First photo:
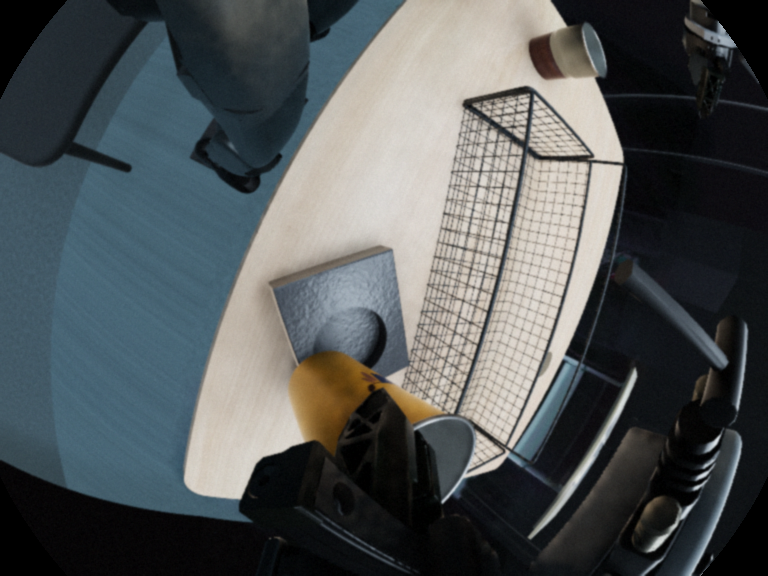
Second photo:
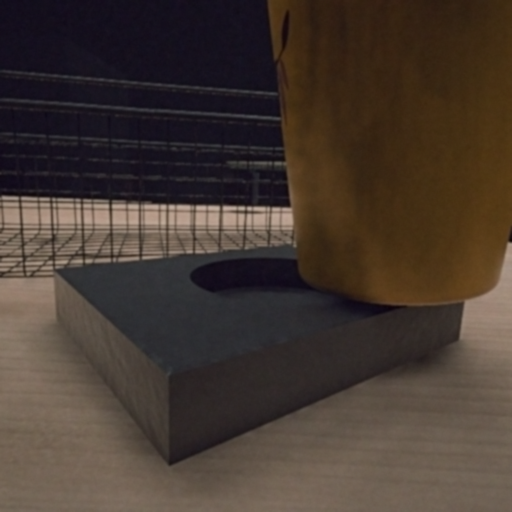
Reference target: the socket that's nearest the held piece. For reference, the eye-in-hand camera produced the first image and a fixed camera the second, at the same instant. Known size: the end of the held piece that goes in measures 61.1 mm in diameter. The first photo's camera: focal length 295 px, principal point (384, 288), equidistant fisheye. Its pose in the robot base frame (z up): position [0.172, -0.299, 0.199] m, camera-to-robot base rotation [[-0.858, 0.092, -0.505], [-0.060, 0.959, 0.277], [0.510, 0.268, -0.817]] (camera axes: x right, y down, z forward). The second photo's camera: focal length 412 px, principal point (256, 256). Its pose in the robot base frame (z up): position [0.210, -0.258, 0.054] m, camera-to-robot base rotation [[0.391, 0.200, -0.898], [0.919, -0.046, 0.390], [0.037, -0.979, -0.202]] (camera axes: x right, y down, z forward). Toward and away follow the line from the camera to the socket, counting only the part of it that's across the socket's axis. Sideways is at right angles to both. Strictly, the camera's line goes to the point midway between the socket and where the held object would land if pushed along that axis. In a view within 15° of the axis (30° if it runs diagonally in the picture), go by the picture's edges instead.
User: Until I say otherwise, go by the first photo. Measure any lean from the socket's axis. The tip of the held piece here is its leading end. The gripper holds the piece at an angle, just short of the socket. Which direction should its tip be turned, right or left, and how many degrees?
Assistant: Right, 3 degrees

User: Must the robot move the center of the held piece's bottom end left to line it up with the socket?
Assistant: No

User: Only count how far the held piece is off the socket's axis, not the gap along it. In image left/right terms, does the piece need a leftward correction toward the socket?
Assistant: No

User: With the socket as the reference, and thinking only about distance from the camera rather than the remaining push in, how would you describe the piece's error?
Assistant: Further from the camera than the target

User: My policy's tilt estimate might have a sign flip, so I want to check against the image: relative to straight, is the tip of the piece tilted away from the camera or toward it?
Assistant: The tip is tilted away from the camera.

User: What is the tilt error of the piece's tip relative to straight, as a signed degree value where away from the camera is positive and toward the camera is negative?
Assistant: +3°
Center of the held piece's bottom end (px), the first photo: (324, 385)
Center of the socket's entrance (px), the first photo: (351, 345)
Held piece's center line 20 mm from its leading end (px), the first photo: (335, 398)
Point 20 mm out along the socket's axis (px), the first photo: (363, 357)
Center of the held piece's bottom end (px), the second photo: (391, 277)
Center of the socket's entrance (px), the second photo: (279, 276)
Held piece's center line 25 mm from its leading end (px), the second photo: (394, 198)
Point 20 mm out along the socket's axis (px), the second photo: (282, 218)
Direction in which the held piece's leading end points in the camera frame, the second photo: [0.04, 0.98, 0.21]
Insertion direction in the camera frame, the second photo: [-0.04, 0.98, 0.20]
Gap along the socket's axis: 4 mm
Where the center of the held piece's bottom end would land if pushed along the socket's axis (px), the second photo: (390, 289)
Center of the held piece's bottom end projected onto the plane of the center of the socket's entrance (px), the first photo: (322, 382)

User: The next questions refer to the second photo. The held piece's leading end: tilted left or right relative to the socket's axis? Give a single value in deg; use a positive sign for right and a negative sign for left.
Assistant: 4

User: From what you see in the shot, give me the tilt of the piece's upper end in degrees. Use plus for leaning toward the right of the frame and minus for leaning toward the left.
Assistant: -4°
